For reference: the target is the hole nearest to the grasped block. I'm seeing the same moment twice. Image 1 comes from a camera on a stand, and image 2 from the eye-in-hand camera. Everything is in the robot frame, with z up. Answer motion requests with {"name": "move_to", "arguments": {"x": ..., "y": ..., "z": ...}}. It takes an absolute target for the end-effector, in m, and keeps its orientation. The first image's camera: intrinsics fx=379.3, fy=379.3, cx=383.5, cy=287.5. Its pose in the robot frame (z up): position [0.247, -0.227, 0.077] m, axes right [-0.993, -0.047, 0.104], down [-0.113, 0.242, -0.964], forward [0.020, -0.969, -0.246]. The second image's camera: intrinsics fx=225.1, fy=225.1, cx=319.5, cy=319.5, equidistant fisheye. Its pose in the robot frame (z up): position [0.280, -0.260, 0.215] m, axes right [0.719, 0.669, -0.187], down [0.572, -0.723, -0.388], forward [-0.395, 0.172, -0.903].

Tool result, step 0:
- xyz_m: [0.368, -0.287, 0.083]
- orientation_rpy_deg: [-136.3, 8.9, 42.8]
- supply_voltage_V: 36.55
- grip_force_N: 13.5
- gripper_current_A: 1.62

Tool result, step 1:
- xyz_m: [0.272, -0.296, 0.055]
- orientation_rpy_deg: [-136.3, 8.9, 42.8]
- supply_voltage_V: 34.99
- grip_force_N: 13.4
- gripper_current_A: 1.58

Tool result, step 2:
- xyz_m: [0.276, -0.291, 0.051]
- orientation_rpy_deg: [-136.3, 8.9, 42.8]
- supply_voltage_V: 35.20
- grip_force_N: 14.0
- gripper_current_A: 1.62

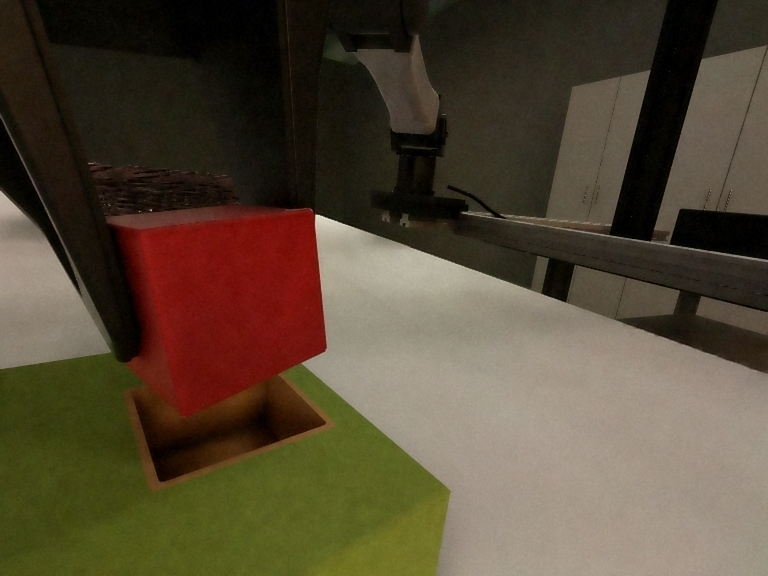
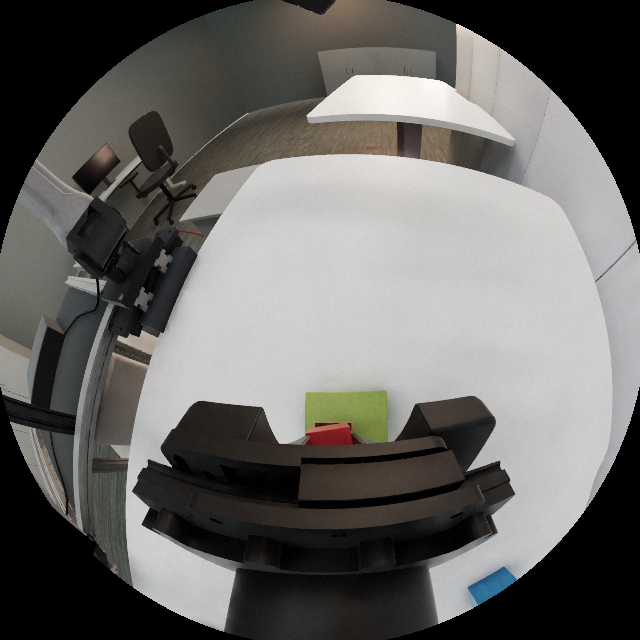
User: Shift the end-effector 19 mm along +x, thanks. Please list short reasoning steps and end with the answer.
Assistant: Now at [0.276, -0.291, 0.051]
Move by [0.019, 0.000, 0.000]
x: 0.276 + 0.019 = 0.295
y: -0.291 + 0.000 = -0.291
z: 0.051 + 0.000 = 0.051
Answer: {"name": "move_to", "arguments": {"x": 0.295, "y": -0.291, "z": 0.051}}

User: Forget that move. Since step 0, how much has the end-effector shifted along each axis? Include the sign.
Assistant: [-0.092, -0.004, -0.032]

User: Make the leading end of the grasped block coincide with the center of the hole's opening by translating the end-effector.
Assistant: {"name": "move_to", "arguments": {"x": 0.276, "y": -0.291, "z": 0.040}}
